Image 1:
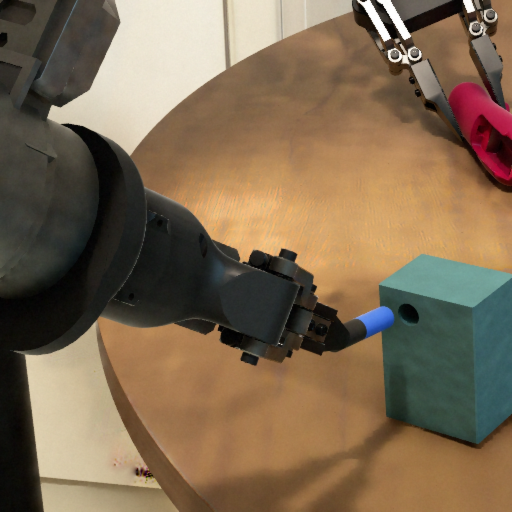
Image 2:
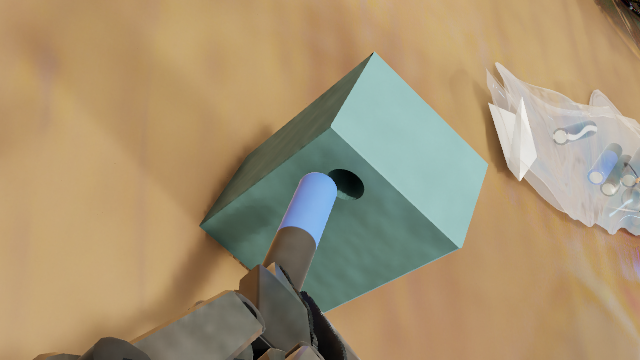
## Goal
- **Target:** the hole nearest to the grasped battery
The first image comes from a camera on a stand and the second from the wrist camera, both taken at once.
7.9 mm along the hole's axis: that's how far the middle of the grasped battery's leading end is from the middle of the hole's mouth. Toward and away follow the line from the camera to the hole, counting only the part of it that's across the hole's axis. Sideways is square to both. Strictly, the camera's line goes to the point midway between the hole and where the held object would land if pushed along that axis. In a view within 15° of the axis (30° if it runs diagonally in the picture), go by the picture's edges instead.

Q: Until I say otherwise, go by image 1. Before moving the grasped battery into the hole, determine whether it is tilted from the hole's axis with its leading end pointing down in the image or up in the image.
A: Down
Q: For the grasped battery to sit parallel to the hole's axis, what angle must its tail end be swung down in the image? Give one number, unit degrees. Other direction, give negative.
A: 7
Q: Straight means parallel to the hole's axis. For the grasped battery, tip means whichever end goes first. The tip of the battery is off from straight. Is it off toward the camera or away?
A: away
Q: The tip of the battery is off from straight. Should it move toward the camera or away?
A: toward
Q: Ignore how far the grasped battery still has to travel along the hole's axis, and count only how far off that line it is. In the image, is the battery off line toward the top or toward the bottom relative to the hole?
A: Toward the top
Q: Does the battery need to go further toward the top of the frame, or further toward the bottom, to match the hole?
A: Further toward the bottom
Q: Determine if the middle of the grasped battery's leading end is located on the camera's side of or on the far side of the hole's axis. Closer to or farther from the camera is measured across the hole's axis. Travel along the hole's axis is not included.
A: Far side
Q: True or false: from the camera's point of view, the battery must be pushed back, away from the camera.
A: False
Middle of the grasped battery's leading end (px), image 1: (386, 316)
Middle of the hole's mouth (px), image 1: (408, 314)
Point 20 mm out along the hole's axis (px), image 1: (384, 332)
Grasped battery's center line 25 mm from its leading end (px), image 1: (356, 330)
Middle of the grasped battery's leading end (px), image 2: (319, 185)
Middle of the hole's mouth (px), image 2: (344, 184)
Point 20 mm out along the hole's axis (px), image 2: (319, 234)
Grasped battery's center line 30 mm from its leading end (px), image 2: (288, 258)
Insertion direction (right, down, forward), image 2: [0.35, -0.63, 0.69]
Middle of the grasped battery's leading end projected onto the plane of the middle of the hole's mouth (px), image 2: (329, 166)
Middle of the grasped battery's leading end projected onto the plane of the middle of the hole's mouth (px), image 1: (395, 309)
